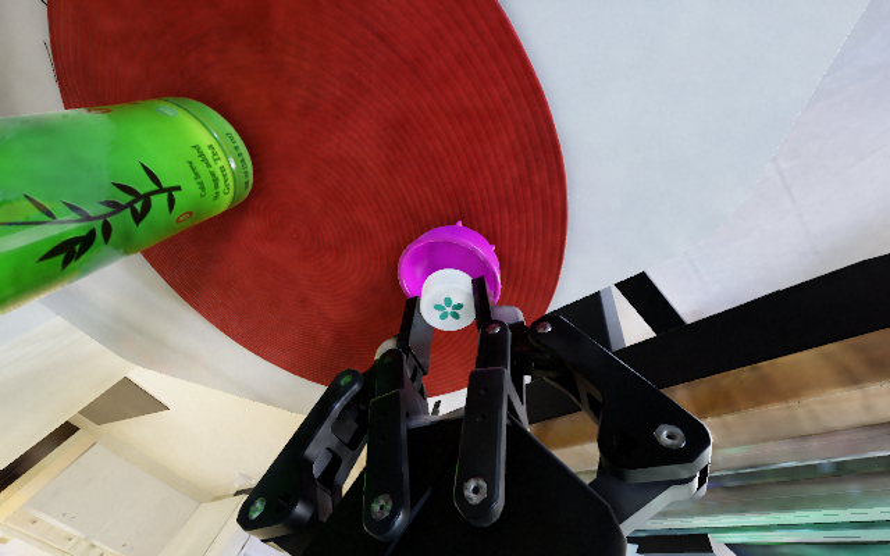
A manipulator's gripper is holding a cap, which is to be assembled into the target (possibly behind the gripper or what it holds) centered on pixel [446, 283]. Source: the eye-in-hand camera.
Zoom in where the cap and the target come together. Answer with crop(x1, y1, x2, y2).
crop(350, 170, 560, 380)
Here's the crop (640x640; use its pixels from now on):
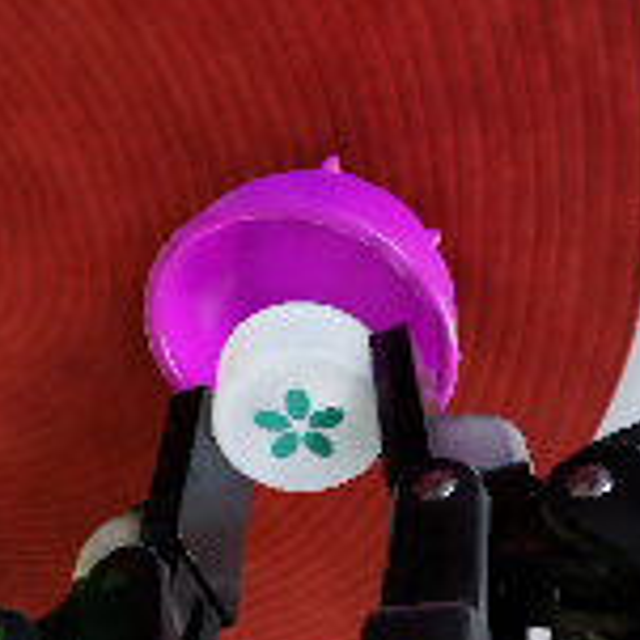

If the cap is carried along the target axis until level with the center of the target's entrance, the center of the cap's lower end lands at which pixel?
(309, 353)

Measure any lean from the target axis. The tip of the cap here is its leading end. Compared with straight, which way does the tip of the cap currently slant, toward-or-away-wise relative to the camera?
Away from the camera

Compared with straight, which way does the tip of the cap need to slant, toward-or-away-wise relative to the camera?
Toward the camera

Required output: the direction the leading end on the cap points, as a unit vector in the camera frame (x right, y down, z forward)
[0.03, -0.53, 0.84]

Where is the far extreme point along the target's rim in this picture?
(252, 443)

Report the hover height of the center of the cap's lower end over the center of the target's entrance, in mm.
5.7

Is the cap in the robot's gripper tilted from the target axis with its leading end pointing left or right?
left

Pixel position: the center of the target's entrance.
(293, 347)

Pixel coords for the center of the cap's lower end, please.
(301, 371)

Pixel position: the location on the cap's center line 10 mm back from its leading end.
(300, 405)
